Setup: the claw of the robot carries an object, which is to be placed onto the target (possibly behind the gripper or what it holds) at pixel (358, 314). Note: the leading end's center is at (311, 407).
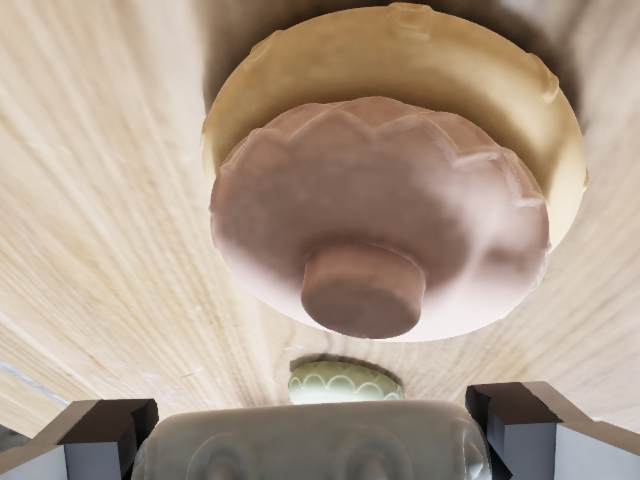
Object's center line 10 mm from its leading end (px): (314, 465)
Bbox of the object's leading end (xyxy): [159, 397, 460, 415]
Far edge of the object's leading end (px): (308, 410)
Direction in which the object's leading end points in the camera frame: [-0.05, -0.92, 0.38]
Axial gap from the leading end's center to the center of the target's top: 19.9 mm
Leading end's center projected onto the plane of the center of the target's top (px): (330, 315)
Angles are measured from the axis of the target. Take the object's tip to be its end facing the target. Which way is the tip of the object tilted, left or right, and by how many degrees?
Left, 14 degrees
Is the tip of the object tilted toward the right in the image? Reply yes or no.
no
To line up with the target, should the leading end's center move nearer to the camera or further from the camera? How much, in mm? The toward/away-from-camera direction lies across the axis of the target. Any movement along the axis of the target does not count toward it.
Nearer, 3.1 mm
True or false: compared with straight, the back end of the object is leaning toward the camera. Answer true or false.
false
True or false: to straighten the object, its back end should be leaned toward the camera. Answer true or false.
true
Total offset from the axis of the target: 6.7 mm
